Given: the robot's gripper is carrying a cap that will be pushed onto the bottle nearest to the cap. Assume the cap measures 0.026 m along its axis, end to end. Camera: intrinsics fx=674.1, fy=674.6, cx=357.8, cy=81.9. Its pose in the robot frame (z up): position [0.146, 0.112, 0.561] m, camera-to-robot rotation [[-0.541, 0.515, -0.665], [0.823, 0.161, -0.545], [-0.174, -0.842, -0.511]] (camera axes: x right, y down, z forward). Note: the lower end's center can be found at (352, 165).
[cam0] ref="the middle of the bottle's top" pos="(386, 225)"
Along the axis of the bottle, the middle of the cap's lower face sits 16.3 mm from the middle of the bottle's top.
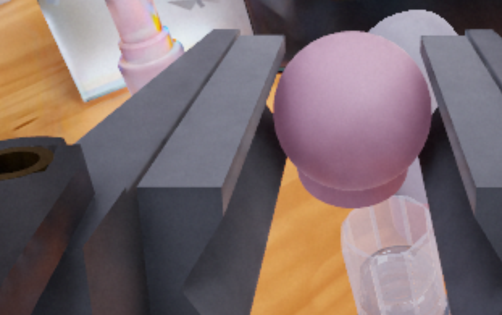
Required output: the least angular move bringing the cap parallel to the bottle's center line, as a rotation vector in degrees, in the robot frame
[14, -3, 0]
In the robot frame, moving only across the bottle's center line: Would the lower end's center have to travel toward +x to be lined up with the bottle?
no
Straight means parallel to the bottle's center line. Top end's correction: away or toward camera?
away
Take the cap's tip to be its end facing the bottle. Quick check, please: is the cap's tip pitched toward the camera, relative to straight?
No
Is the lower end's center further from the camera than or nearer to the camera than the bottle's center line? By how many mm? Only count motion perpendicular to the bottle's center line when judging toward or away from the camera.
1.1 mm nearer
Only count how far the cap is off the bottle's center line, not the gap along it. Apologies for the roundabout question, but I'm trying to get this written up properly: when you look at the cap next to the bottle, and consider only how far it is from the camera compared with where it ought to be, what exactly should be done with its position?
Move it farther from the camera
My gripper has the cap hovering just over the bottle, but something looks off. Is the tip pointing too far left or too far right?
Too far left.
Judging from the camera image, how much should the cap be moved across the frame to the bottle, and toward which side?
3.7 mm toward the right
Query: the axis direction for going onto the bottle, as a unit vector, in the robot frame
[0.00, 0.00, -1.00]
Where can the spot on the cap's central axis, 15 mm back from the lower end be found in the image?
(352, 101)
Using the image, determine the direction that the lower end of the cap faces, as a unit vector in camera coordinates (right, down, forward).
[0.00, 0.75, 0.66]
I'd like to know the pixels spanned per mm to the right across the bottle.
5.3
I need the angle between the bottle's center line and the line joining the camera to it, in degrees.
47
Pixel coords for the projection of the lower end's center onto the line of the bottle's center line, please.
(372, 156)
